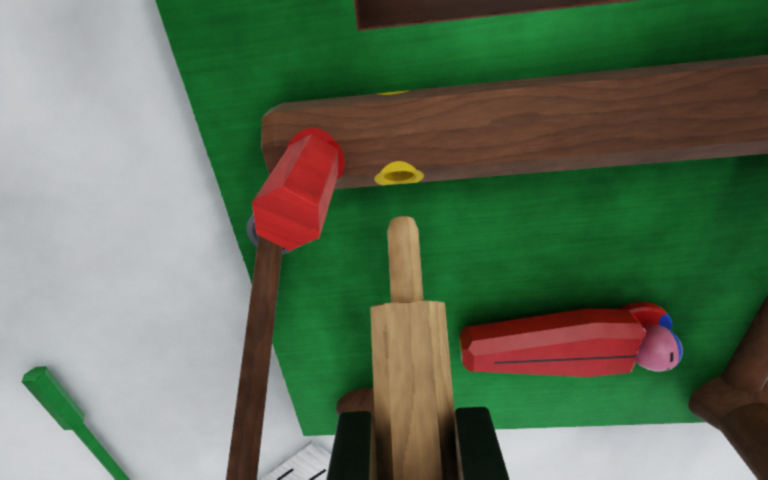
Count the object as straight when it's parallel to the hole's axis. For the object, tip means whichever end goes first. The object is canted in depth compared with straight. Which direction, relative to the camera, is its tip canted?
Away from the camera
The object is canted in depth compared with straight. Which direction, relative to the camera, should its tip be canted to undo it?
Toward the camera
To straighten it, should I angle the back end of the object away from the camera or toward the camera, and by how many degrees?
Away from the camera, 4 degrees
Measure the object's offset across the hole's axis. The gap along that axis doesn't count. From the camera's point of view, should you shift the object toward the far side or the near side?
The far side
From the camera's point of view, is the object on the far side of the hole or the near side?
The near side
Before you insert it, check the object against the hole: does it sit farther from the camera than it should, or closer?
Closer
